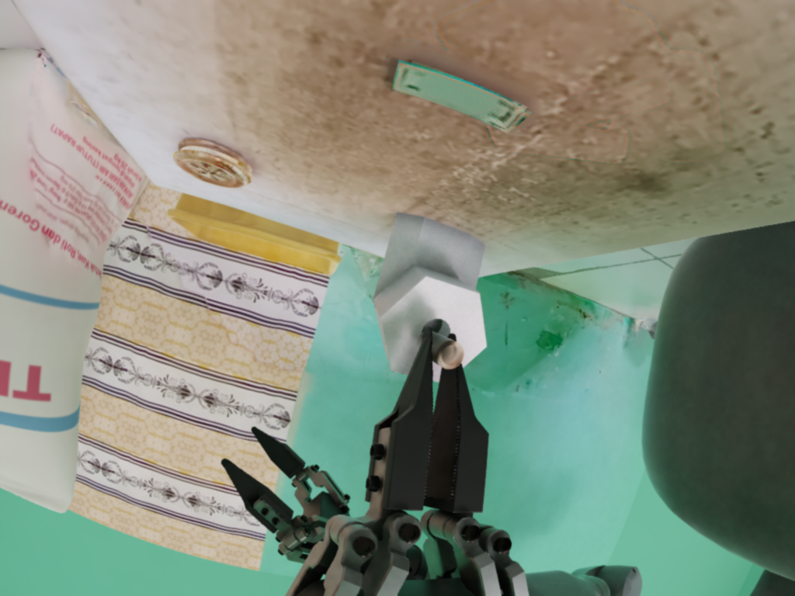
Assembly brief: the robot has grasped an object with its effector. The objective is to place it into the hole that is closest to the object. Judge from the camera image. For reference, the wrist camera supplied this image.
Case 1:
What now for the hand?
Swing the object's rear end 8.4° left and 8.2° down in the image, pivoting on its leading end. Move the object 4.7 mm right and 1.6 mm up in the image. Then guide it straight in.
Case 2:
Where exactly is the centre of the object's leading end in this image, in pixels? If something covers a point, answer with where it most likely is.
(428, 343)
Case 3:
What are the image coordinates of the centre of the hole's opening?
(436, 332)
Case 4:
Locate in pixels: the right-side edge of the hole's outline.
(450, 332)
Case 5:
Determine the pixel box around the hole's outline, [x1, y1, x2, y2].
[421, 318, 450, 346]
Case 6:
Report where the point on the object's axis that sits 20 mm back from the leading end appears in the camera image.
(450, 355)
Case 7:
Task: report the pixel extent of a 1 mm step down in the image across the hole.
2.4
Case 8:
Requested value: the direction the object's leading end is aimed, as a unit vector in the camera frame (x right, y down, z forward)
[-0.29, -0.09, 0.95]
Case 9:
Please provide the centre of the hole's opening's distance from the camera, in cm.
14.9 cm
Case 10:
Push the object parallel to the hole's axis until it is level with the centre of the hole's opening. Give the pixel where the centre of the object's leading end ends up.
(424, 337)
